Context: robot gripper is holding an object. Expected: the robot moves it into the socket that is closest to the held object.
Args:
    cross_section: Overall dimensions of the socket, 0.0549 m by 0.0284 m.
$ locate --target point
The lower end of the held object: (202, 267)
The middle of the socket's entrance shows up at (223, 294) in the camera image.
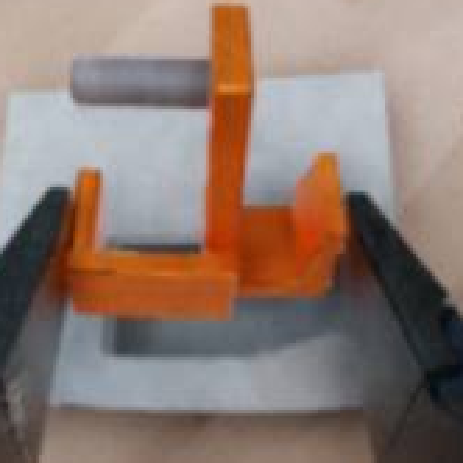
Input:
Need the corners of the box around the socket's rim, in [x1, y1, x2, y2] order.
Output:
[101, 227, 349, 357]

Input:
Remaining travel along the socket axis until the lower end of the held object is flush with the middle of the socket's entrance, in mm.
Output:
Hard to tell from nearly end-on: about 0 to 14 mm. A side view would settle it.

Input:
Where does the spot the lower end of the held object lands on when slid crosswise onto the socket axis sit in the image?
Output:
(215, 288)

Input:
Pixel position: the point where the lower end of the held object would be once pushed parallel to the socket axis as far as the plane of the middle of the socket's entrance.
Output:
(210, 274)

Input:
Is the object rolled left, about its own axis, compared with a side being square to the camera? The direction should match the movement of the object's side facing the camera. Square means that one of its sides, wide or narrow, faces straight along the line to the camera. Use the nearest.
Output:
No

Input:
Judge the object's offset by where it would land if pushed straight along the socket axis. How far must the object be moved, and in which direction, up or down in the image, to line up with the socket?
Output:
4.6 mm down

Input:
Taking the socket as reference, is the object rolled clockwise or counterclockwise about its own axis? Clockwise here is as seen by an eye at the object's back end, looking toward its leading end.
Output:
Counterclockwise

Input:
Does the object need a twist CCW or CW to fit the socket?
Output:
It needs a 2.1° twist CW.

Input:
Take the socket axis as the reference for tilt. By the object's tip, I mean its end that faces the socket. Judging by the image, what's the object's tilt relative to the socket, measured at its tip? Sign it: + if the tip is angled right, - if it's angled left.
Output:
-10.6°

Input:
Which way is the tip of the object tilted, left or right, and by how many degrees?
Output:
Left, 10.6 degrees

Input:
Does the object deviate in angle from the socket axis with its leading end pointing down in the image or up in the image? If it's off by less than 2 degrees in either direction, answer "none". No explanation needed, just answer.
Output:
Down

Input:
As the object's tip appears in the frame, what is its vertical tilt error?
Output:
Tip tilted down

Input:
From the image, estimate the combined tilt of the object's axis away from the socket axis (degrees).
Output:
24.3 degrees
